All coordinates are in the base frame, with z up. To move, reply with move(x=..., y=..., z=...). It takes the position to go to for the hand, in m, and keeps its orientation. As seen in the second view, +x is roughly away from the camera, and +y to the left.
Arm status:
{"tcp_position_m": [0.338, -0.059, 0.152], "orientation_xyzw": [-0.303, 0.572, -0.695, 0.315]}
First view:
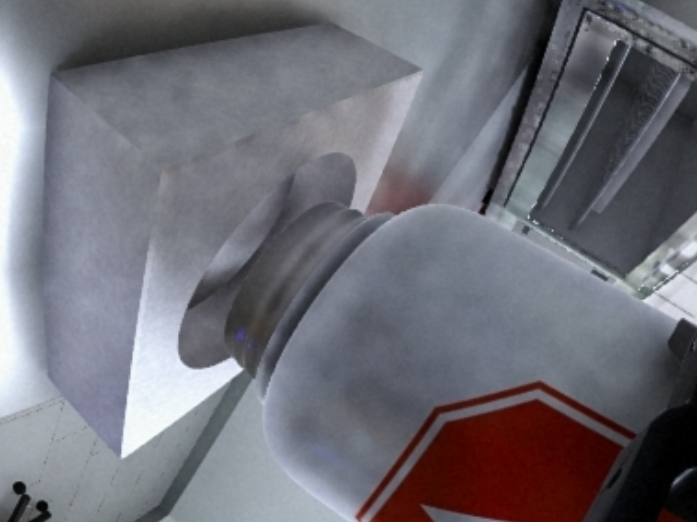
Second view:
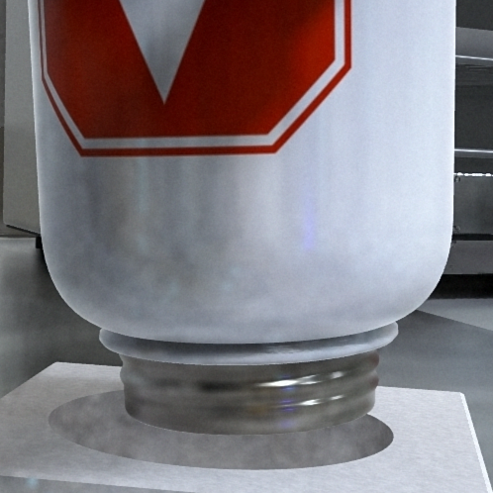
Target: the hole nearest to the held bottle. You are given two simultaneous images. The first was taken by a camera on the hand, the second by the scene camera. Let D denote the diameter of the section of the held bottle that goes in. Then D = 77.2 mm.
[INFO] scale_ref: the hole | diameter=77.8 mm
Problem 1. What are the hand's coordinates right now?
[0.338, -0.059, 0.152]

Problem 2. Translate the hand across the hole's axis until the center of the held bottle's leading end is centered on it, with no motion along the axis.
move(x=0.335, y=-0.052, z=0.152)
